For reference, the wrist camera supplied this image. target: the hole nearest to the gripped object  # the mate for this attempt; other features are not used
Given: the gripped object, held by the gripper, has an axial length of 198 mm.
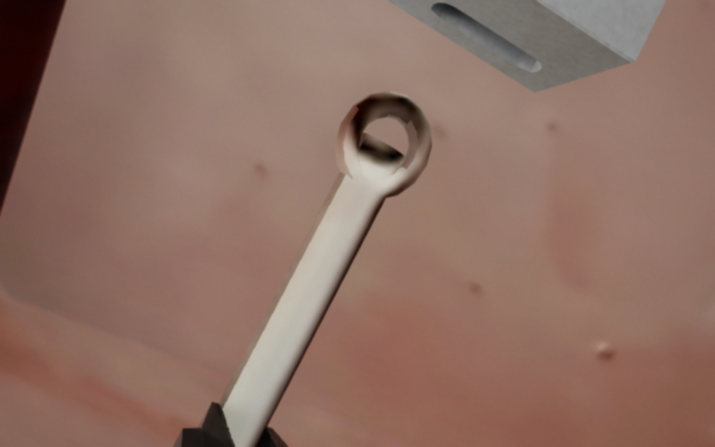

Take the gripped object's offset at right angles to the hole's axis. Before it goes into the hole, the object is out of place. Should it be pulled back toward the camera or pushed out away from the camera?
Pulled back
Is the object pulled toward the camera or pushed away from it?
pushed
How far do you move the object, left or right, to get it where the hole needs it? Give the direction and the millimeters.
10.4 mm right
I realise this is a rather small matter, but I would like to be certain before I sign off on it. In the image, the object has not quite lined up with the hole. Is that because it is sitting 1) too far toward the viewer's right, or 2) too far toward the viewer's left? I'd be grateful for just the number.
2
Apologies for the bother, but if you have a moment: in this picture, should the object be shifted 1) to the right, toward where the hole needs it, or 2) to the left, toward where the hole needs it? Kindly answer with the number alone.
1
